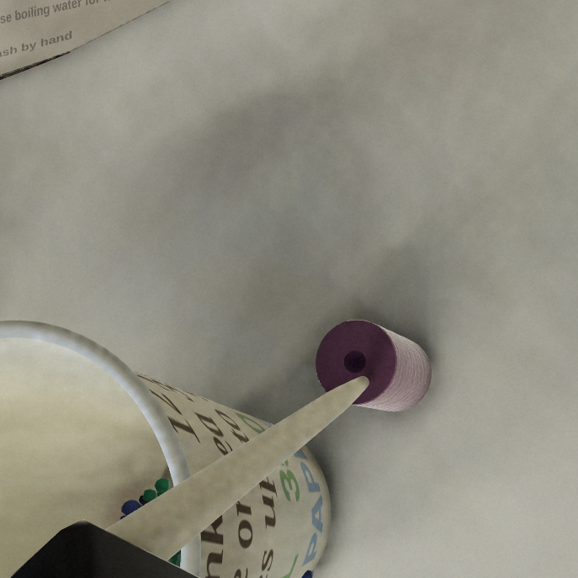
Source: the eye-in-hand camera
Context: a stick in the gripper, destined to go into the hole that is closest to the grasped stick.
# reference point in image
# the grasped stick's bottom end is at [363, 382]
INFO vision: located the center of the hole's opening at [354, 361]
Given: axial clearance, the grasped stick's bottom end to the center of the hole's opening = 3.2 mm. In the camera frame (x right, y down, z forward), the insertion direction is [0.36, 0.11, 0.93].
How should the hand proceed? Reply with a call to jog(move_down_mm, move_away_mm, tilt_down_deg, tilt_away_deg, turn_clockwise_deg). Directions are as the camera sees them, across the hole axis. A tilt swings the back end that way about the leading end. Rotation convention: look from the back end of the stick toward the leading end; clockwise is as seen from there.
jog(-4.5, 4.8, -6, 13, 0)
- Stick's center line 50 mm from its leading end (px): [332, 404]
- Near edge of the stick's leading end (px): [369, 383]
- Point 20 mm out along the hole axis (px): [328, 353]
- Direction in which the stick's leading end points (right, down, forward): [0.17, -0.06, 0.98]
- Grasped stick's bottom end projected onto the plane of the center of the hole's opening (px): [366, 383]
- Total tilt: 15 deg
